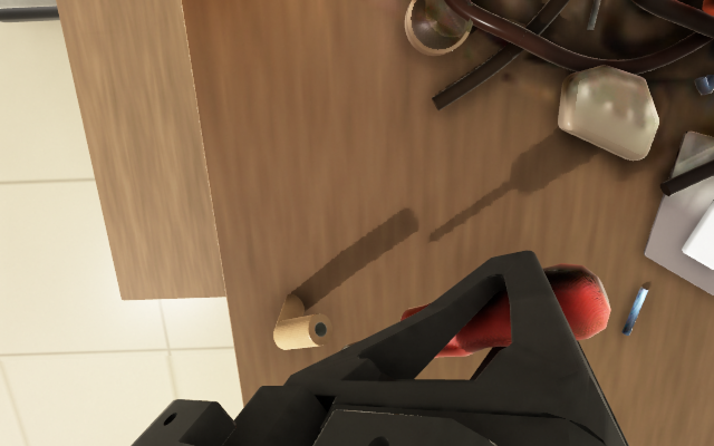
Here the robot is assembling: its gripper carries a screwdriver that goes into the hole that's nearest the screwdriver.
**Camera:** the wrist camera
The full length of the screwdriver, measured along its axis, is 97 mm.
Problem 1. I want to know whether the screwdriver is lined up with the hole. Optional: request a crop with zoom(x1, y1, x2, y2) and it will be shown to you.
zoom(290, 280, 410, 400)
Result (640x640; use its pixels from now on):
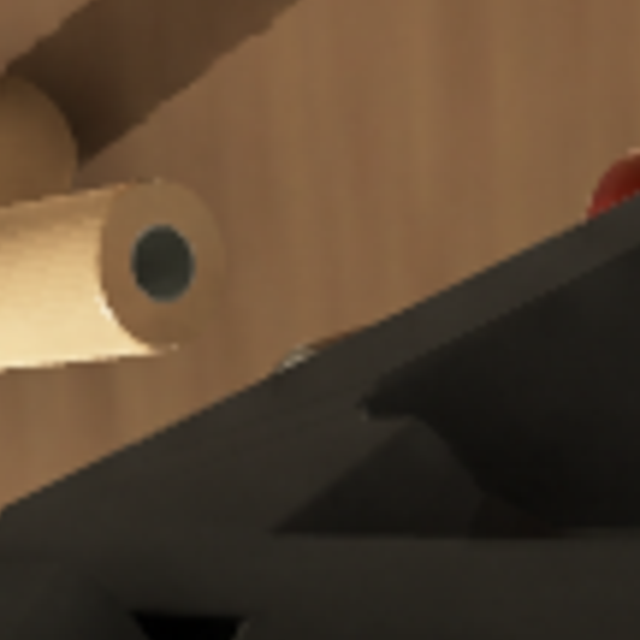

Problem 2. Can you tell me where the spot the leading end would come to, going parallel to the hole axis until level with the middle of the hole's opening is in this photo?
x=266, y=384

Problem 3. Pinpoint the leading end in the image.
x=273, y=383

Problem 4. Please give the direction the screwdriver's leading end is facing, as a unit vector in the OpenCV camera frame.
[-0.76, 0.34, 0.56]

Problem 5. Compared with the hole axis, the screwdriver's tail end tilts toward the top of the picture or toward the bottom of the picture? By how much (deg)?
Hard to tell from this view: somewhere between 17 degrees up and 15 degrees down. A closer look or another angle would help.

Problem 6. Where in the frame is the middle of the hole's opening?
x=163, y=263

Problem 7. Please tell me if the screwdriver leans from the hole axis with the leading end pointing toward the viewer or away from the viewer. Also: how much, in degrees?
Unclear from this view: somewhere between 26 degrees toward and 6 degrees away. I'd look again from closer, or from another side.

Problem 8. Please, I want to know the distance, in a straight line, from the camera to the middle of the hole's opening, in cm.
16.9 cm

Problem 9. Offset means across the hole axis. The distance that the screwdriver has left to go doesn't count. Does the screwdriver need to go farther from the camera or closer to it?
Closer to the camera, by 9.0 mm.

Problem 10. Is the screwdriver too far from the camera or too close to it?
Too far from the camera, by 9.0 mm.
